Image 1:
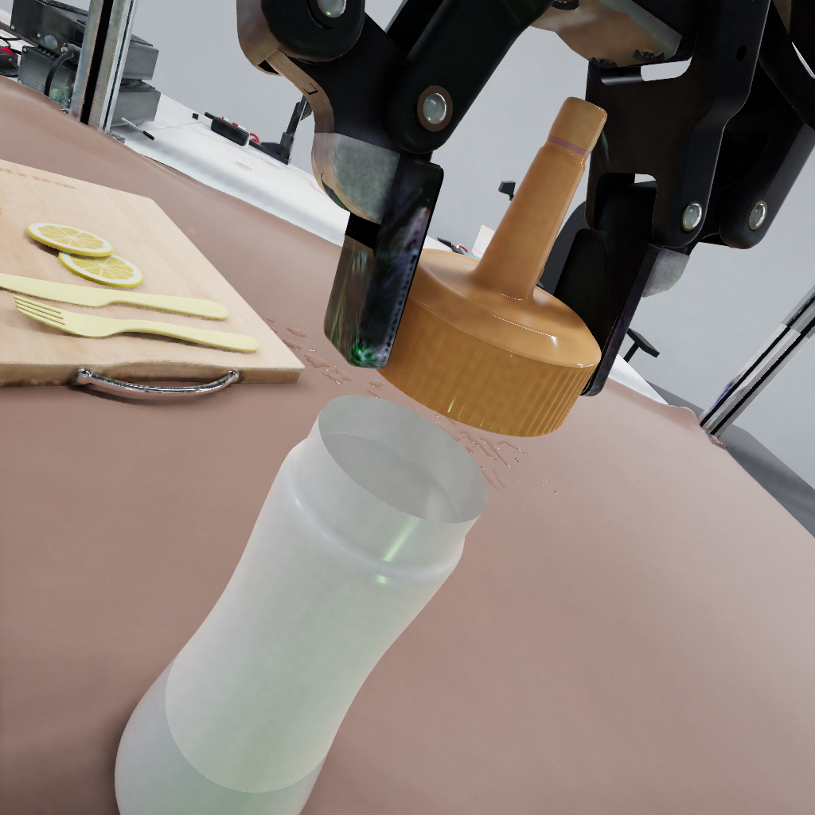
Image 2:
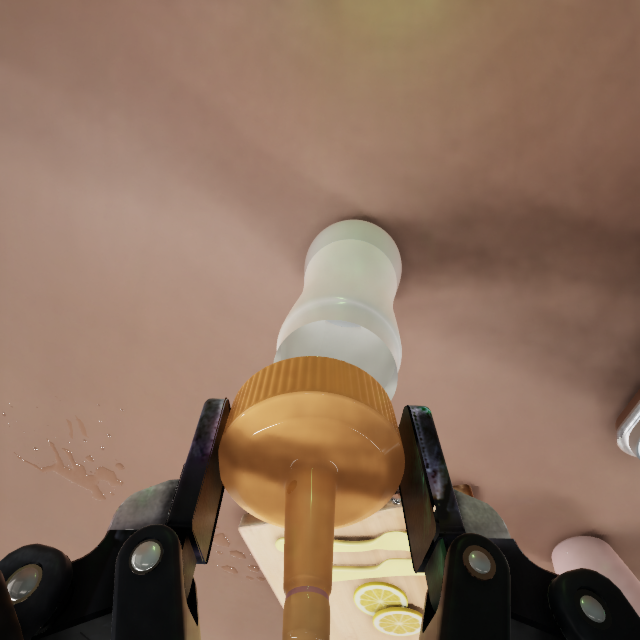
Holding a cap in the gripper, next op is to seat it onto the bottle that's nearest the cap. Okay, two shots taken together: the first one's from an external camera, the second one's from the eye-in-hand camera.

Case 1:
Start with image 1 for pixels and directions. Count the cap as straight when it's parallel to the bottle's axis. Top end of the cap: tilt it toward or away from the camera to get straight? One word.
away
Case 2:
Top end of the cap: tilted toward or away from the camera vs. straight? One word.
toward
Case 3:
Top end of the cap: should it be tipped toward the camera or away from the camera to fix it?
away
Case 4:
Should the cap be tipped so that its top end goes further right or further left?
right
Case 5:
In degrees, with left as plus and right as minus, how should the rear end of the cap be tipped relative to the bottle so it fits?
-6°
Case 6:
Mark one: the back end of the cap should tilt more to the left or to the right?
right
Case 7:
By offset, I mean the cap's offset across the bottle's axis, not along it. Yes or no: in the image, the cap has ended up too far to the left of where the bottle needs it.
No
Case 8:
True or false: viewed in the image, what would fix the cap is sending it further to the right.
False
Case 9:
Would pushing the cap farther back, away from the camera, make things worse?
Yes
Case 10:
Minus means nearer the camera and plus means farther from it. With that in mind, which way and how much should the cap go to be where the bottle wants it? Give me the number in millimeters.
-6.1 mm
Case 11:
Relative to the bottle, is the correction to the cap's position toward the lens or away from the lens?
Toward the lens
